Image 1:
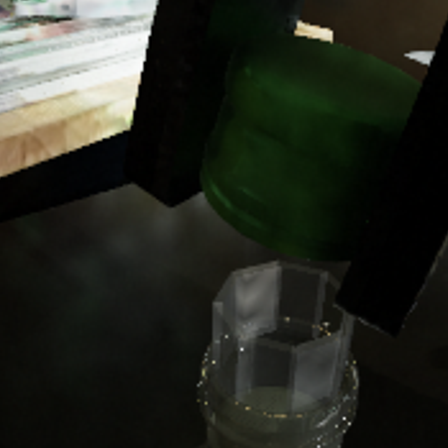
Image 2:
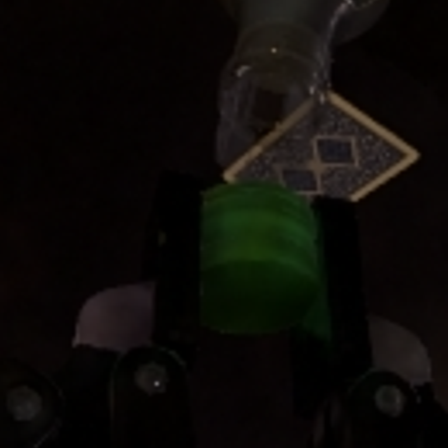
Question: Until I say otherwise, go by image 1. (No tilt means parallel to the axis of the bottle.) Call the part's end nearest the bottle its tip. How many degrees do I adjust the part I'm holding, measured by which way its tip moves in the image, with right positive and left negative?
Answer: 12°
